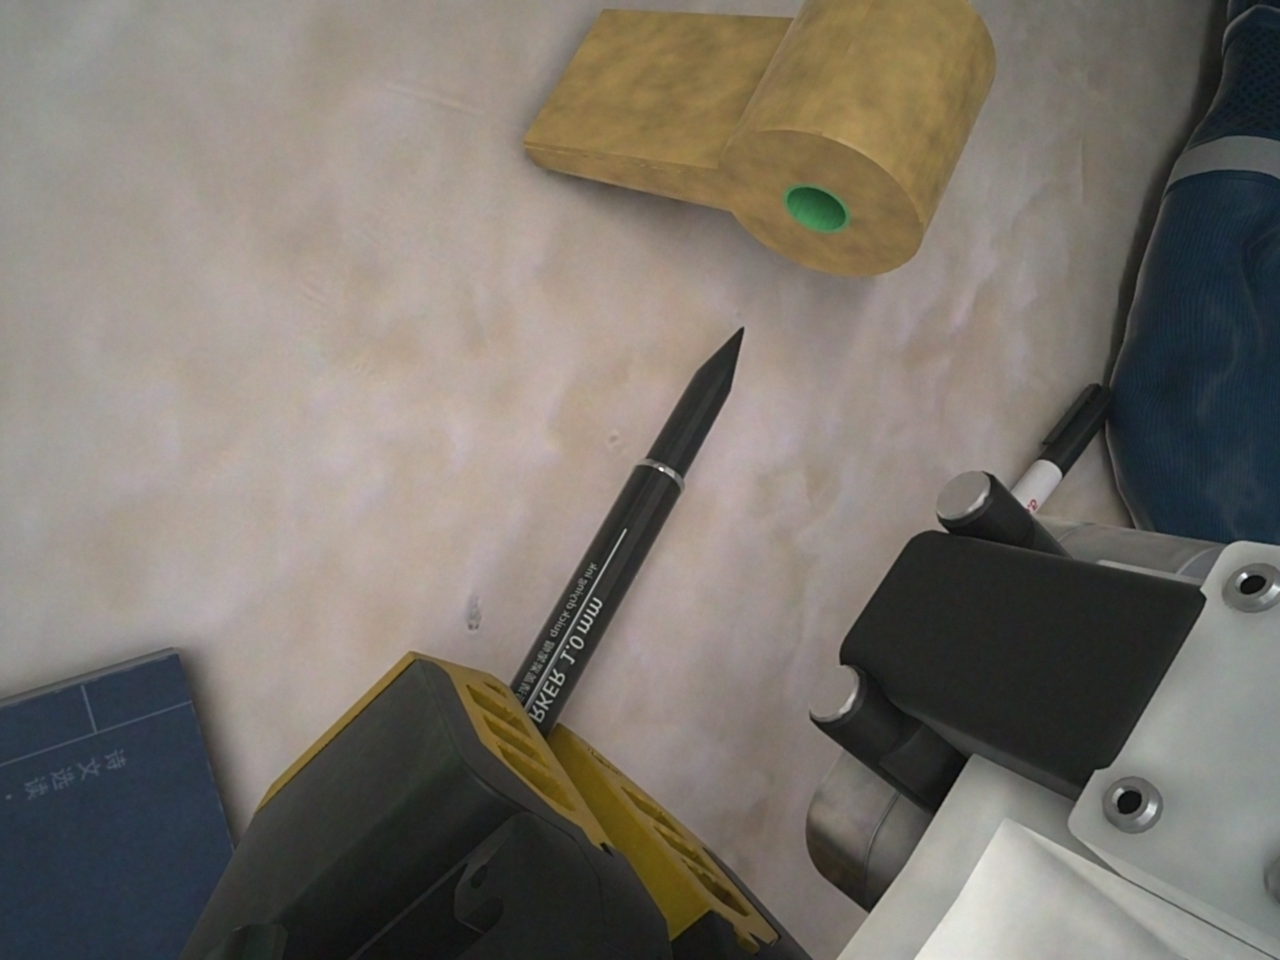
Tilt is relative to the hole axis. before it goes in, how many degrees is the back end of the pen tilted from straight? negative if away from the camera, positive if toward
+9°

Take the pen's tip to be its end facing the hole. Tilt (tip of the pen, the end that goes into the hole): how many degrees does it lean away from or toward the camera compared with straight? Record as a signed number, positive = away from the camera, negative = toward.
9°

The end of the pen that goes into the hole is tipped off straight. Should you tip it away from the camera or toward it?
toward

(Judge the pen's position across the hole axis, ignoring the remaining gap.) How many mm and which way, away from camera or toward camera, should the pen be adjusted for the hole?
7.7 mm toward the camera.

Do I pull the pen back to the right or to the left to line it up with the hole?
right
